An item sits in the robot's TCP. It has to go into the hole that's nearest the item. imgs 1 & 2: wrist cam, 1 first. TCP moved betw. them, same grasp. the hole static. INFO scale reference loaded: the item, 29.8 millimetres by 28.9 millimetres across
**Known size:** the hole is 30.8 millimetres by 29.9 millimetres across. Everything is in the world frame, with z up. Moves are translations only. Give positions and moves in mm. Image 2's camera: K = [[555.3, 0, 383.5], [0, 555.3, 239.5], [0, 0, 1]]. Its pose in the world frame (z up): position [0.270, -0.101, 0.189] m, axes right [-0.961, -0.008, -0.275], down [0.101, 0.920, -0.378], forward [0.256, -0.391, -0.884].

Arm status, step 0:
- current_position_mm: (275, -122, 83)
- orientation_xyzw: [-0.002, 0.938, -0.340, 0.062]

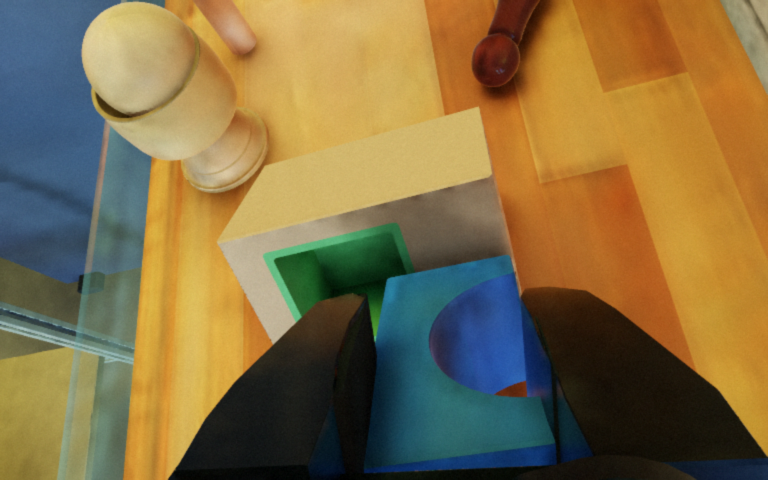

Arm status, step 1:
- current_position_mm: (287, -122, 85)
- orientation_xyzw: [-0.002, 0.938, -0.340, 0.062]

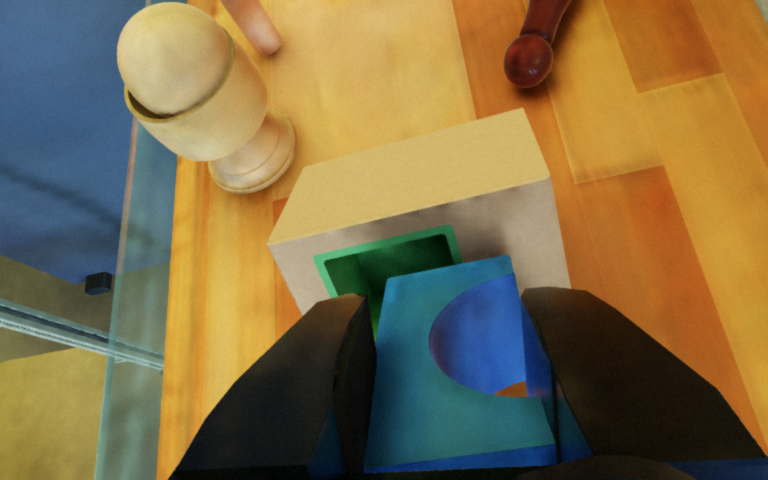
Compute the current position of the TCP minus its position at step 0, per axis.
(12, 0, 2)

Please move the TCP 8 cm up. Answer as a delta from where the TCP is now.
(0, 0, 80)

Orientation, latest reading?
[-0.002, 0.938, -0.340, 0.062]

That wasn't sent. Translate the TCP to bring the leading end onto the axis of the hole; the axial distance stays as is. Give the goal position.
(301, -124, 90)
